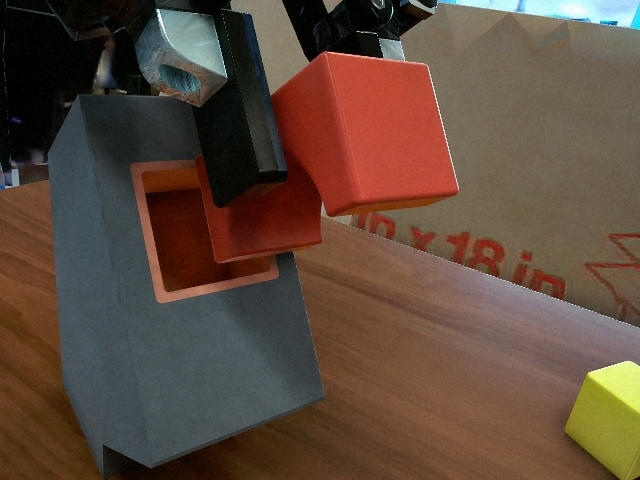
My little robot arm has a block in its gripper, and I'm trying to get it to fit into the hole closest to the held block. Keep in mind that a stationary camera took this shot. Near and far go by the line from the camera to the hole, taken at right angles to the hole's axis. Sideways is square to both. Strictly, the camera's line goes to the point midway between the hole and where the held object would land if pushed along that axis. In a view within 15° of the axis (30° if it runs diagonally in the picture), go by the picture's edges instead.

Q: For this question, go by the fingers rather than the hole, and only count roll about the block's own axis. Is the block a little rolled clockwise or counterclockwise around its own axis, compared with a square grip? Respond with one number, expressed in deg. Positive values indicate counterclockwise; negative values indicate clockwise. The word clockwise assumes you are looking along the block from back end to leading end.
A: -1
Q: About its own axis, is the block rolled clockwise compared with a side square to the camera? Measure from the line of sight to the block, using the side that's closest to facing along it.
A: yes
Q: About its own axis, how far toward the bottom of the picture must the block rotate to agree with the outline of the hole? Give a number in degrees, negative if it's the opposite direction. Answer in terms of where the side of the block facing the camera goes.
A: 1
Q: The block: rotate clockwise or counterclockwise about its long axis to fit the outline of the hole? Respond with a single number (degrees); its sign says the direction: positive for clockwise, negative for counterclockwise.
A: -1
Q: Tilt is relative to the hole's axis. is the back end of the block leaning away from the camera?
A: yes
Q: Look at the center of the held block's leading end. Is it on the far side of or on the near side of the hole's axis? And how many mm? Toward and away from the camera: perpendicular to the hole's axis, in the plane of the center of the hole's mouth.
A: 13.4 mm to the far side
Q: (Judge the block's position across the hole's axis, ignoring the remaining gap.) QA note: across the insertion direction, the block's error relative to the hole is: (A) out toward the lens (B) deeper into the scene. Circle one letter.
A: B
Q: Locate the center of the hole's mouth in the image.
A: [209, 224]
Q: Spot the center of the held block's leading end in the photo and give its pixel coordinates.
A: [251, 206]
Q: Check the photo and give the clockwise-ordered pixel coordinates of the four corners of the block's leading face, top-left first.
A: [193, 157], [283, 155], [303, 250], [214, 264]
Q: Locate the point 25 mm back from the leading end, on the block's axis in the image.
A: [299, 180]
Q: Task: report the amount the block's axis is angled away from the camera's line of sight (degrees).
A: 33
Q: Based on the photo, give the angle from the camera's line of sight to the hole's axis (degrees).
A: 27
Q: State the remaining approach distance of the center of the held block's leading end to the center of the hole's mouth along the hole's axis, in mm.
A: 1.4 mm
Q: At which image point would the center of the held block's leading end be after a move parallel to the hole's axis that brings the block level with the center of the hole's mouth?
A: [248, 207]
